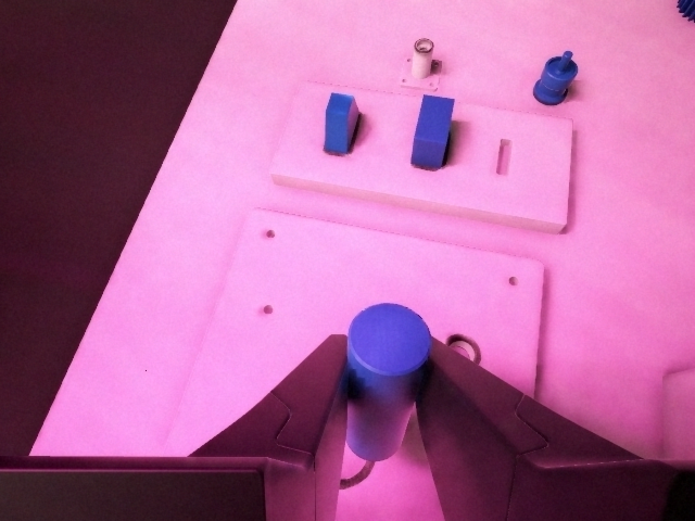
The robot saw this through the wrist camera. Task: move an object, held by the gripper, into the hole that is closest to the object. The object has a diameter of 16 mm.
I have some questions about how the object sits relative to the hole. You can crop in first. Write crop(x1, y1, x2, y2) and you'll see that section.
crop(220, 221, 520, 521)
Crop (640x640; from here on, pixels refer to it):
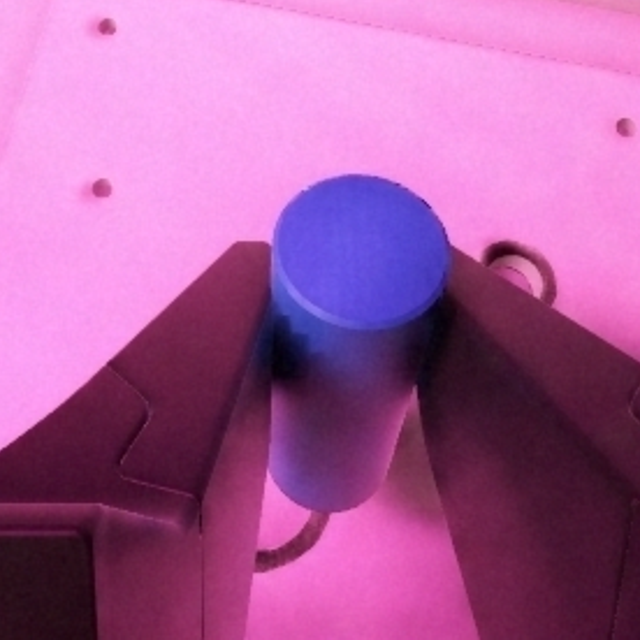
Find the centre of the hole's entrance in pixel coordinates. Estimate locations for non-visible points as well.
(257, 487)
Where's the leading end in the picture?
(326, 448)
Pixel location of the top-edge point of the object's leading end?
(324, 388)
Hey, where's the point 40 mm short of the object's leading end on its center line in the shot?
(353, 295)
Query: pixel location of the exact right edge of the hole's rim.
(316, 487)
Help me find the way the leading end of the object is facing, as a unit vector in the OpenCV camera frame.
[-0.02, 0.65, 0.76]
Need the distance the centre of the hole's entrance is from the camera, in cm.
15.4 cm
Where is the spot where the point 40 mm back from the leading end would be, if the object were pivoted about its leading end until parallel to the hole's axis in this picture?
(325, 431)
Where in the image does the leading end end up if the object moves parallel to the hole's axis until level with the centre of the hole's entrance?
(327, 454)
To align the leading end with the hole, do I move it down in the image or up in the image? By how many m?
Down, 0.0044 m
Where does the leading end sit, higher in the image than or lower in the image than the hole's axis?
Higher
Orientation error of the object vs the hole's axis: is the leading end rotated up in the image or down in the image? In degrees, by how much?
Down, 18°
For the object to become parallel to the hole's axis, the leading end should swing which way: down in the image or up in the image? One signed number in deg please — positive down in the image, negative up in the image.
-18
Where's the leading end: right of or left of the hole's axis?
Right
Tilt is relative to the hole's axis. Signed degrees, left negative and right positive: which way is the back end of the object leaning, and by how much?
+4°
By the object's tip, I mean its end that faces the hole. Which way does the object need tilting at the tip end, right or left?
Right
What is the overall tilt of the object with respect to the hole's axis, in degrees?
19°
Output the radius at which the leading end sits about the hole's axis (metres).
0.0112 m
